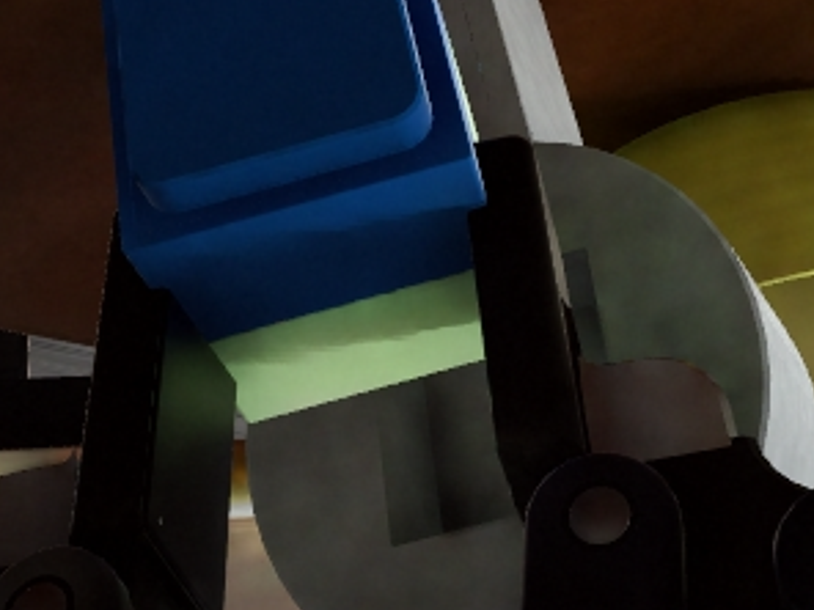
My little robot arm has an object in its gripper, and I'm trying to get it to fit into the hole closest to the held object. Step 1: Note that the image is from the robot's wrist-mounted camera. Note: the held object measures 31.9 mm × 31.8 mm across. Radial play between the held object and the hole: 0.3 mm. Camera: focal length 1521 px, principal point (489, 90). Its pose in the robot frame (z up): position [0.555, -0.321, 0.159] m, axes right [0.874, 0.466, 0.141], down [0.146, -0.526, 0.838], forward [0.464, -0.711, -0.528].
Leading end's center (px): (365, 260)
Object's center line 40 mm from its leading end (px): (268, 54)
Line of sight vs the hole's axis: 28°
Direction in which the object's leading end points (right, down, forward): [0.16, 0.57, 0.81]
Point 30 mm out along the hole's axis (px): (393, 317)
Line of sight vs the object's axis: 32°
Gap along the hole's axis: 34.2 mm
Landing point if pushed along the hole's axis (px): (478, 353)
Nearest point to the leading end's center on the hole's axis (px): (377, 305)
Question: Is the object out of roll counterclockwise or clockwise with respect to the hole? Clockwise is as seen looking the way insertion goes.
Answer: Counterclockwise
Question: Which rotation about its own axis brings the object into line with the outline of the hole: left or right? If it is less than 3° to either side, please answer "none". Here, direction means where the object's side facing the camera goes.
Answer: Left
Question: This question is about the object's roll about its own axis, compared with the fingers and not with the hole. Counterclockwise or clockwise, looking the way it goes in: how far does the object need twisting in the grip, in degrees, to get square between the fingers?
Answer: clockwise, 6 degrees
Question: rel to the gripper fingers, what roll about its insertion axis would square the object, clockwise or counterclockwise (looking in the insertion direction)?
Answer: clockwise
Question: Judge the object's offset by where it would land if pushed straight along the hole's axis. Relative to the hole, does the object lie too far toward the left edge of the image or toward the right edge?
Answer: It lies too far toward the left edge.
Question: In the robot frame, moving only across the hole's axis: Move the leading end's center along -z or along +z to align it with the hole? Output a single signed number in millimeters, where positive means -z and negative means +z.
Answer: -5.8
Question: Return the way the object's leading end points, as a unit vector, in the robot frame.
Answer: [0.60, -0.80, 0.07]
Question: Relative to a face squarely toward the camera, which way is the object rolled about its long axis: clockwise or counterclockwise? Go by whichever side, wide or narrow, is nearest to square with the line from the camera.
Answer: Clockwise
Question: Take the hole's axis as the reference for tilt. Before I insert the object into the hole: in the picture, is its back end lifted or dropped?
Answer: Lifted
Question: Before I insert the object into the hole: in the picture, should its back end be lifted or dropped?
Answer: Dropped
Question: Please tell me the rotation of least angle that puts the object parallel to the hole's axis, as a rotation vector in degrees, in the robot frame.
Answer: [3, 3, 13]
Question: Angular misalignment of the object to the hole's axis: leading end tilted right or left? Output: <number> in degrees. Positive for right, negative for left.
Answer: -12
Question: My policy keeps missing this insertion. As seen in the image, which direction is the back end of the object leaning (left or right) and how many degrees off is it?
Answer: Right, 12 degrees
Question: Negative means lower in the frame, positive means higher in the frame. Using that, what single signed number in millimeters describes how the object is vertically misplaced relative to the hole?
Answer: +5.6 mm
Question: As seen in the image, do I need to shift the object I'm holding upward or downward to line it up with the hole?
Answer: downward
